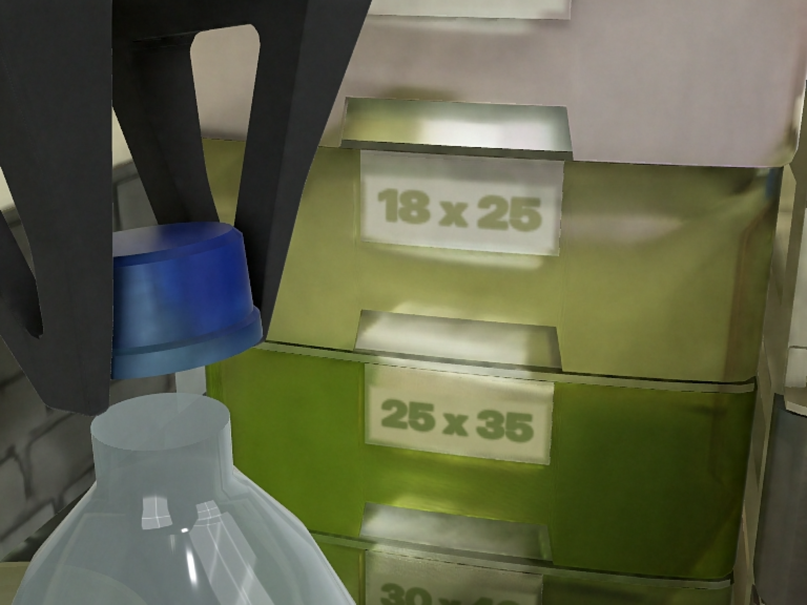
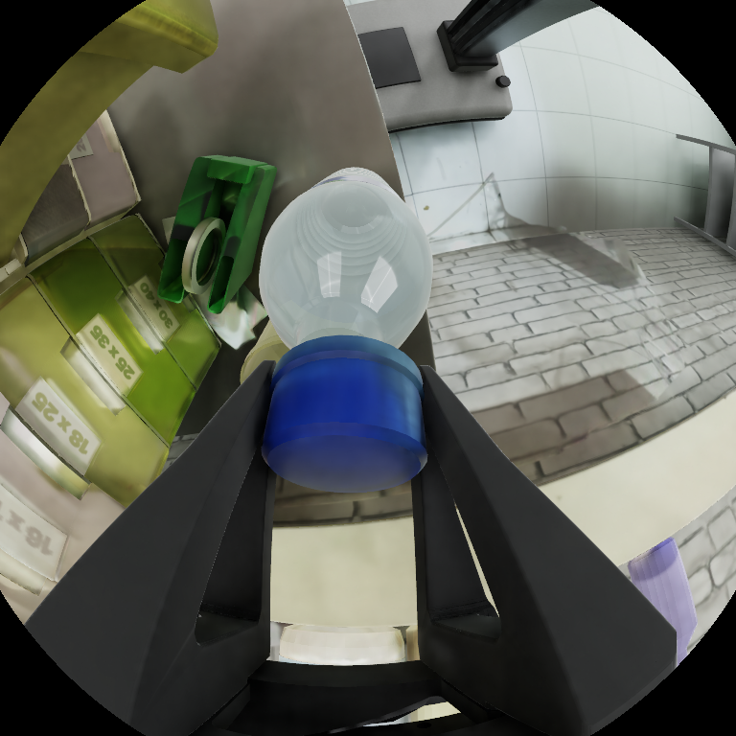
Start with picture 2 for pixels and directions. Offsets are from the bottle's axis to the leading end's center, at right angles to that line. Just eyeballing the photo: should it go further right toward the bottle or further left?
It should go further left.

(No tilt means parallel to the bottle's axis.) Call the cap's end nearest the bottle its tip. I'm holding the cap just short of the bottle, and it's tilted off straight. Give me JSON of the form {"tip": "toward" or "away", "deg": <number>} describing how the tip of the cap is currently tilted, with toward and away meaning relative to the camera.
{"tip": "toward", "deg": 8.1}

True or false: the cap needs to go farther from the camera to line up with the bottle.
True

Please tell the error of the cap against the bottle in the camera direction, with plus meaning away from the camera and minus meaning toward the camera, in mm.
-6.9 mm
